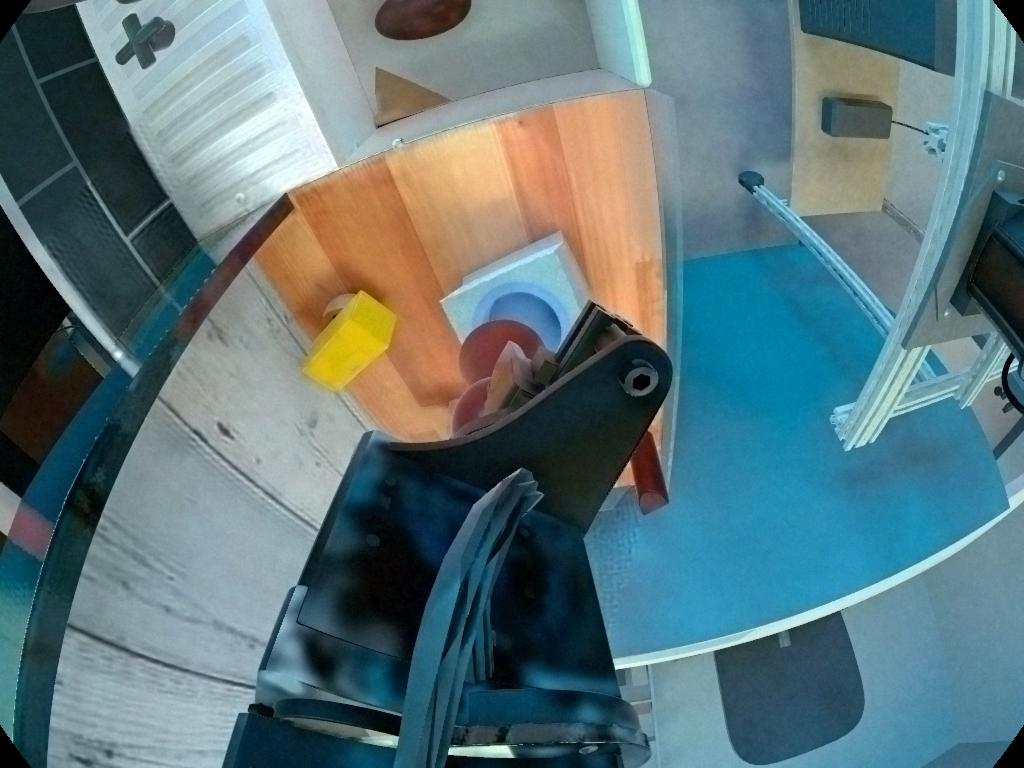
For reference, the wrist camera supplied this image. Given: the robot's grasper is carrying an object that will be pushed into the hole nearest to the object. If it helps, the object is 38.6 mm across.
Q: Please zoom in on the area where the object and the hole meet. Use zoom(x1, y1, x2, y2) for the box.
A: zoom(420, 230, 610, 420)
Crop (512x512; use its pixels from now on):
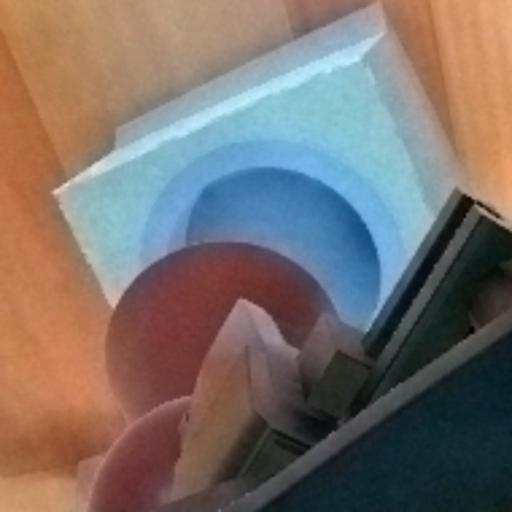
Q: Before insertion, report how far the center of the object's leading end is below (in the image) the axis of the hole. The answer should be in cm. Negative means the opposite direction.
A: 0.17
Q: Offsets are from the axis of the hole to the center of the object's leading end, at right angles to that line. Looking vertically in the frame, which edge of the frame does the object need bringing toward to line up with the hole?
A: The top edge
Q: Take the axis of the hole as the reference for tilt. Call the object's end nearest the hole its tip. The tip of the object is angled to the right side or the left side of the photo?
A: It is angled to the left side.
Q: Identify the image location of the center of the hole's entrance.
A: (271, 274)
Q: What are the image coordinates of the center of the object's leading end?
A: (225, 354)
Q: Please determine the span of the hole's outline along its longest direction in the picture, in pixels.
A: 220 px
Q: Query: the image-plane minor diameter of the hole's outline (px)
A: 201 px
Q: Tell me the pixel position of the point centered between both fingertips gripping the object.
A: (212, 483)
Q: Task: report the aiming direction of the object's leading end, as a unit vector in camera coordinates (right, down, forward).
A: [0.00, -0.40, 0.91]
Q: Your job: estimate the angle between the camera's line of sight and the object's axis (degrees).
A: 21°
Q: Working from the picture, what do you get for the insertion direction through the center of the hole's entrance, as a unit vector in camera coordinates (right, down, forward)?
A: [0.24, -0.43, 0.87]
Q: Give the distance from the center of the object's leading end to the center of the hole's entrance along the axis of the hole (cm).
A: 3.47 cm
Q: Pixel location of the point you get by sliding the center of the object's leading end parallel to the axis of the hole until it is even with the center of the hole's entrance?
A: (272, 282)
